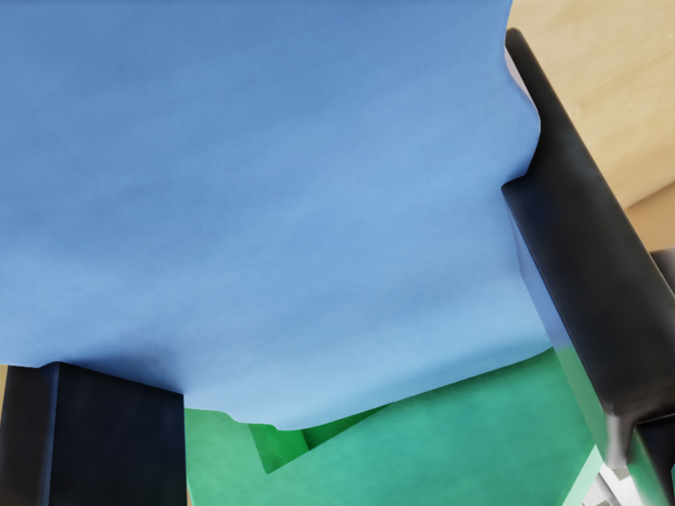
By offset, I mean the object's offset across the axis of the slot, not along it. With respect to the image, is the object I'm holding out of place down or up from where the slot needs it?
up
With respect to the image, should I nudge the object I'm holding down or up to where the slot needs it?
down
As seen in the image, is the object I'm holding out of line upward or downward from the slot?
upward
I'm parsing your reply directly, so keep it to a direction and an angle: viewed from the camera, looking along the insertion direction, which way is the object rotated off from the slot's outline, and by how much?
clockwise 12°
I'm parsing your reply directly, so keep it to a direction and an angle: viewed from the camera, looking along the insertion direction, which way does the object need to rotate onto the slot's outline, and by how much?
counterclockwise 12°
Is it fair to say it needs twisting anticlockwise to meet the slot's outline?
Yes
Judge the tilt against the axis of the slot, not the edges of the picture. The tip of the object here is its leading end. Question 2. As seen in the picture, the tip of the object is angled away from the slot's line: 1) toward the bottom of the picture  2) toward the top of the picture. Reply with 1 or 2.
2
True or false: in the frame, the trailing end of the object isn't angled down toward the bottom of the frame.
False
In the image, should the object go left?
Yes
